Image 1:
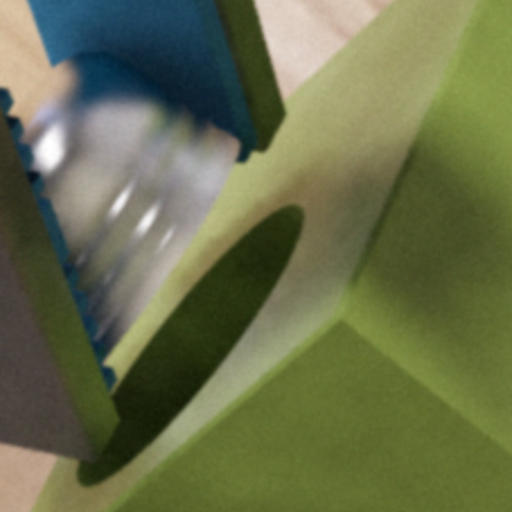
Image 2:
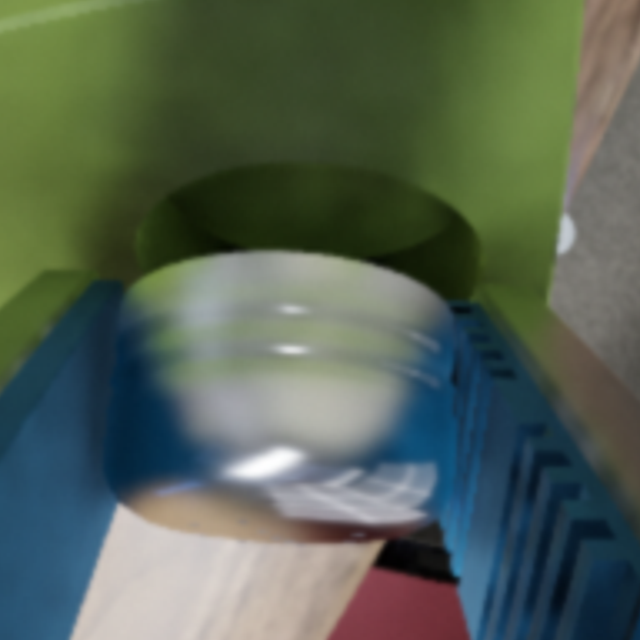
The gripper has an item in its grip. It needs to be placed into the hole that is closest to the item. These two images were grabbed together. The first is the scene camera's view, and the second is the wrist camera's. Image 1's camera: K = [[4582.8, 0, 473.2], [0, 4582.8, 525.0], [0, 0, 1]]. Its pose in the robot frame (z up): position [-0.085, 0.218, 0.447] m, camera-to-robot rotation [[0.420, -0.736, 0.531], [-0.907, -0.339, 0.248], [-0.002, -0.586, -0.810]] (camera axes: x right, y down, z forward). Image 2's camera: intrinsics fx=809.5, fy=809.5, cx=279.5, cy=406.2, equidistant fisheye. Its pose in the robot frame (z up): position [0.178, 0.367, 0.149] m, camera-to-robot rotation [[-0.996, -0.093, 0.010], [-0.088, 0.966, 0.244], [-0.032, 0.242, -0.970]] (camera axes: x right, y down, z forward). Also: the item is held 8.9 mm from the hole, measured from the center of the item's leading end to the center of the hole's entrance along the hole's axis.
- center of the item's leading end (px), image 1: [148, 270]
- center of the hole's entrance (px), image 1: [189, 344]
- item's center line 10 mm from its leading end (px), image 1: [70, 216]
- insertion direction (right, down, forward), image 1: [0.76, 0.60, 0.27]
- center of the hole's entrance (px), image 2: [309, 269]
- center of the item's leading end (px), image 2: [287, 327]
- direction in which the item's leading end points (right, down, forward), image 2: [0.05, -0.96, 0.27]
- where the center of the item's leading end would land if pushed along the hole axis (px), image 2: [292, 252]
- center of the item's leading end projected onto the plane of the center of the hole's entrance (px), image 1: [212, 321]
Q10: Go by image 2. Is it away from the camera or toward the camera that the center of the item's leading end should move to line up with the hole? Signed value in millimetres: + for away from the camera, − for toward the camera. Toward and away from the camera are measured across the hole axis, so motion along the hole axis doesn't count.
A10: 3.4
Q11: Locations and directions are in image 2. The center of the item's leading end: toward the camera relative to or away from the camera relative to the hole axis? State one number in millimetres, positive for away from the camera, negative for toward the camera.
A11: -3.4
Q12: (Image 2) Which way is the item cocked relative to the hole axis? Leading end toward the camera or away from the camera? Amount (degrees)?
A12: toward, 5°
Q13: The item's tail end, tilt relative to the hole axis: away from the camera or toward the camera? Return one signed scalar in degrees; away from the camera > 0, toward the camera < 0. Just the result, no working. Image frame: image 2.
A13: 5
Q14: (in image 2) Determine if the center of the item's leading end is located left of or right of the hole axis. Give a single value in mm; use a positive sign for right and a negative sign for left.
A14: -2.0
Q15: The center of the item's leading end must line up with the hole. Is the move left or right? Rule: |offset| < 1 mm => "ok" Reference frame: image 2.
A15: right
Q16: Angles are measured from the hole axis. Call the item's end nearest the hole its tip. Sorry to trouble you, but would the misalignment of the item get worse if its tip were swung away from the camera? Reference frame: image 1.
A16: No
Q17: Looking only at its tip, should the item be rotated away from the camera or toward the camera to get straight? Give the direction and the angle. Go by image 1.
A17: Away from the camera, 4°
